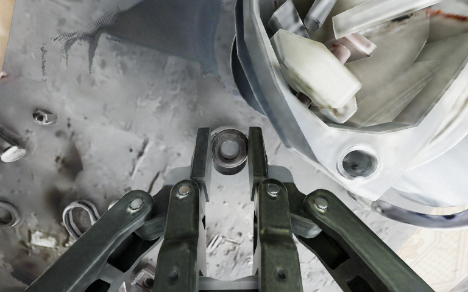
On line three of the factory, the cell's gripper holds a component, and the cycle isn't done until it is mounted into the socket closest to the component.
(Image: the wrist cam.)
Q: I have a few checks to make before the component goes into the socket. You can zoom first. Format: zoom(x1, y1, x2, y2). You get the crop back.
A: zoom(160, 70, 300, 210)
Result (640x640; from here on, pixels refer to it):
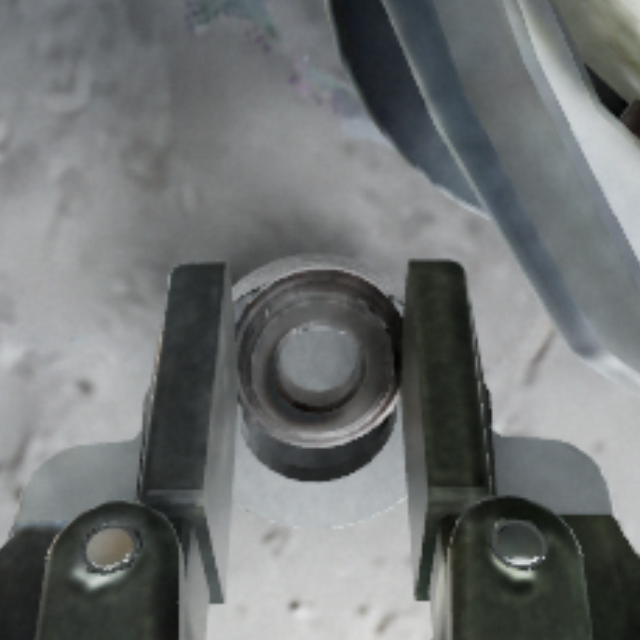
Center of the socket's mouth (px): (317, 408)
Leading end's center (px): (319, 352)
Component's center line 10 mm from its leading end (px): (319, 366)
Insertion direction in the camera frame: [-0.02, -0.26, 0.96]
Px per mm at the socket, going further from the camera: 5.9
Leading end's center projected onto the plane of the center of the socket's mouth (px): (319, 331)
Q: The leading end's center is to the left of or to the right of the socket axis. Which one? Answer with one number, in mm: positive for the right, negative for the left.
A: 0.3
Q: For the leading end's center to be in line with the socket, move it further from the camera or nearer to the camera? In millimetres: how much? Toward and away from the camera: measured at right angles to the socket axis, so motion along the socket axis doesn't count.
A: Further, 12.7 mm
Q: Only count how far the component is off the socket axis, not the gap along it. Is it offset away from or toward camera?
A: Toward
